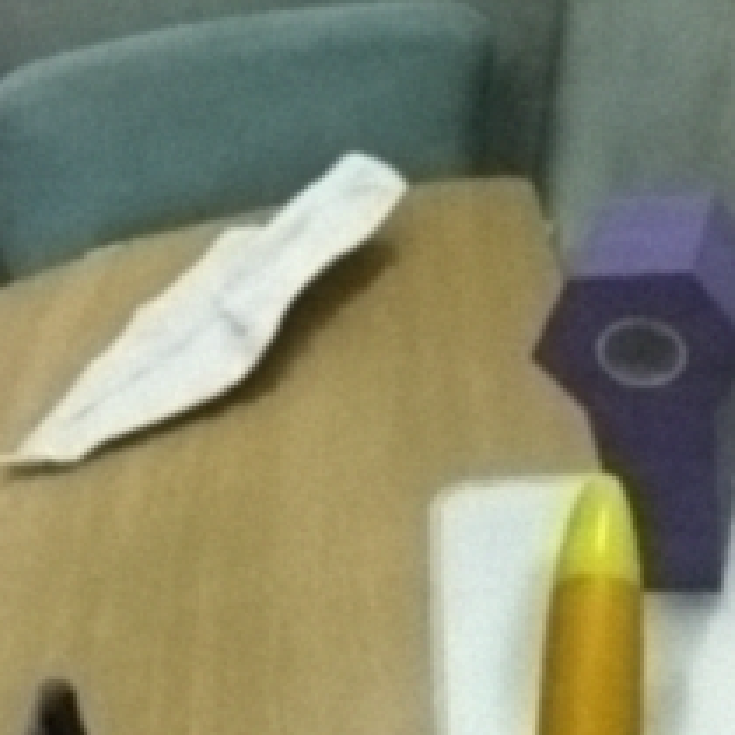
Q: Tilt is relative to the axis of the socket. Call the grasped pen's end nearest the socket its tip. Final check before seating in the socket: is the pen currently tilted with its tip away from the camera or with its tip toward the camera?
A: It is tilted with its tip 17° toward the camera.
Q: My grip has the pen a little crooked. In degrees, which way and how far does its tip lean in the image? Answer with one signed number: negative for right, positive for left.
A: 10°
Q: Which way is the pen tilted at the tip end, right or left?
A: Left
